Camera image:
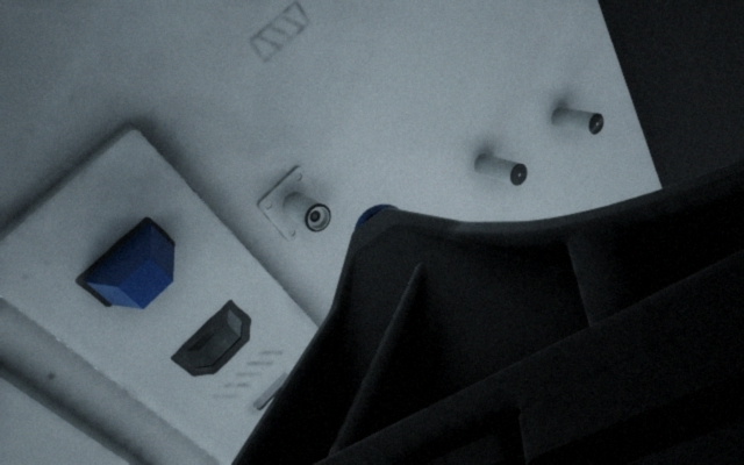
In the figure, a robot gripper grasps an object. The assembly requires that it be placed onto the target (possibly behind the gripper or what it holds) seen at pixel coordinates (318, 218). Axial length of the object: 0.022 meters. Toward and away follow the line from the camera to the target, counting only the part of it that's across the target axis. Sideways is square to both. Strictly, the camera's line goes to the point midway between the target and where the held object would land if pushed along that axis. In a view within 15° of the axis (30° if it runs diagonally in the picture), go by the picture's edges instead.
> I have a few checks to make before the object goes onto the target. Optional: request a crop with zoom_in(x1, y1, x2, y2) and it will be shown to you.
zoom_in(270, 130, 430, 290)
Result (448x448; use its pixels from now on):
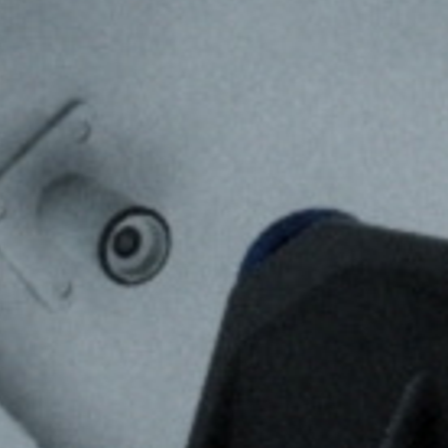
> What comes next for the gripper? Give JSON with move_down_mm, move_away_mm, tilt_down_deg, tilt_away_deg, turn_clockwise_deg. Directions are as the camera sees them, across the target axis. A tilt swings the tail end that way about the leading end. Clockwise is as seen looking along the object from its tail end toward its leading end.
{"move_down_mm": 5.1, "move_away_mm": 0.3, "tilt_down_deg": -11, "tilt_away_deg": 10, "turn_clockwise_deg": 0}
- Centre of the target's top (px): (136, 248)
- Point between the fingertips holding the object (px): (346, 296)
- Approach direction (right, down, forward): [-0.53, -0.28, 0.80]
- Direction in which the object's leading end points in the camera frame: [-0.30, -0.38, 0.87]
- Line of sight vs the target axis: 32.3°
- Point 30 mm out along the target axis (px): (293, 336)
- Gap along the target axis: 29 mm
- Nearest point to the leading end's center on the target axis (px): (285, 331)
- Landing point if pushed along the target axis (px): (158, 203)
